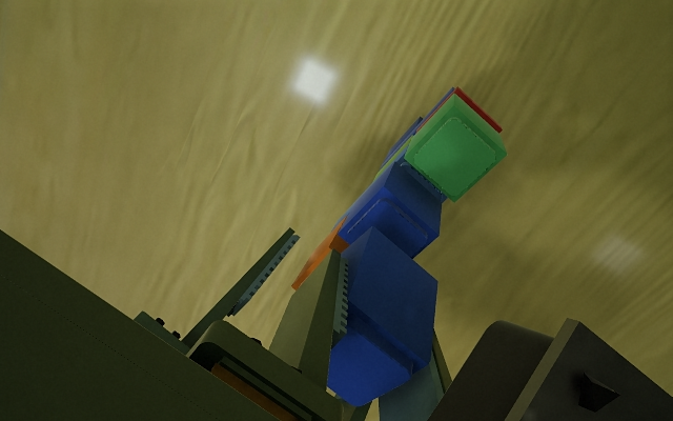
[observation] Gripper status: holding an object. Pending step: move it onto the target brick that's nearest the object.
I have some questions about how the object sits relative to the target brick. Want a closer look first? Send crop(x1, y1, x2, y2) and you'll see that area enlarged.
crop(230, 111, 540, 421)
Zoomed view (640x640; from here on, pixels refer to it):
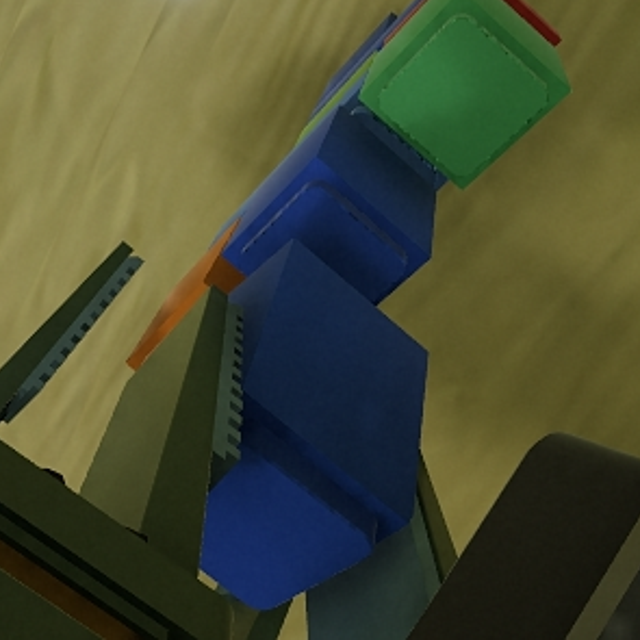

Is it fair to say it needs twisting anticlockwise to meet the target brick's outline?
Yes

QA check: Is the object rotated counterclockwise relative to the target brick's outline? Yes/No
No

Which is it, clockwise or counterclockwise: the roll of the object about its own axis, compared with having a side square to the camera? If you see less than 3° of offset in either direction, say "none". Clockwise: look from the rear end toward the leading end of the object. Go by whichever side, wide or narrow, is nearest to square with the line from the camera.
clockwise

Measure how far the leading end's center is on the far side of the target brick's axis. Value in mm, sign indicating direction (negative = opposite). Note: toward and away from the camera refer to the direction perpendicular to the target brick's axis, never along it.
1.6

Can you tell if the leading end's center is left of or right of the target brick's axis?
right

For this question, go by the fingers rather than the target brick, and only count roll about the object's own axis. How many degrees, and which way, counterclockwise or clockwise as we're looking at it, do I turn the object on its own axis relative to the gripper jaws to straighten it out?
2 degrees counterclockwise

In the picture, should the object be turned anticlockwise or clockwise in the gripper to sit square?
anticlockwise

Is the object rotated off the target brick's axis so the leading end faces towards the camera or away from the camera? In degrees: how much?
towards, 8°
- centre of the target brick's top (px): [319, 266]
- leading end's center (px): [302, 341]
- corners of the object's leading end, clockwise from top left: [183, 332], [294, 236], [429, 351], [309, 433]
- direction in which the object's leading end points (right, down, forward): [0.25, -0.51, 0.83]
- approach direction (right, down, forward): [0.25, -0.38, 0.89]
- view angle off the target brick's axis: 27°
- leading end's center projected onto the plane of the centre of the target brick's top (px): [323, 274]
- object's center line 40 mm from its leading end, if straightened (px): [256, 484]
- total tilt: 8°
